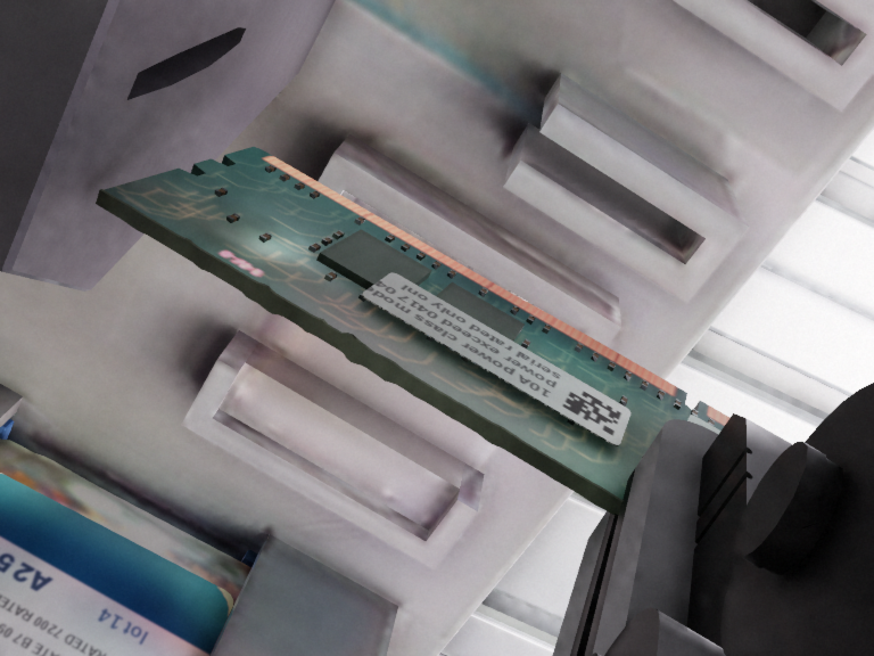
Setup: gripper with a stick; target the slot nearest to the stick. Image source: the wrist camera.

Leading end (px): (185, 170)
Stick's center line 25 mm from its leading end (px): (378, 283)
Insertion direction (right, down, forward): [-0.86, -0.51, -0.11]
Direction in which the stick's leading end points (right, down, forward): [-0.85, -0.50, 0.13]
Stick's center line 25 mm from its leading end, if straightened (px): (382, 286)
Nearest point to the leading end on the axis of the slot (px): (230, 82)

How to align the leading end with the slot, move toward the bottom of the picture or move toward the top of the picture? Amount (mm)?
Up, 11 mm

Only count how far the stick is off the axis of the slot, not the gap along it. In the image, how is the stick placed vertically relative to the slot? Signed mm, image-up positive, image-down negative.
-11 mm

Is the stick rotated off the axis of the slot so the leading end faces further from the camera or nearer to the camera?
Further

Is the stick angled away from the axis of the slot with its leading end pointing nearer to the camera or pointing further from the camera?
Further

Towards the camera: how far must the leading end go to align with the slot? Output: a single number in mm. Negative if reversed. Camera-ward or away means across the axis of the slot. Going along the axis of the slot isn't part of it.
2

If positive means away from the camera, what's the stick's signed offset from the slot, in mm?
+2 mm
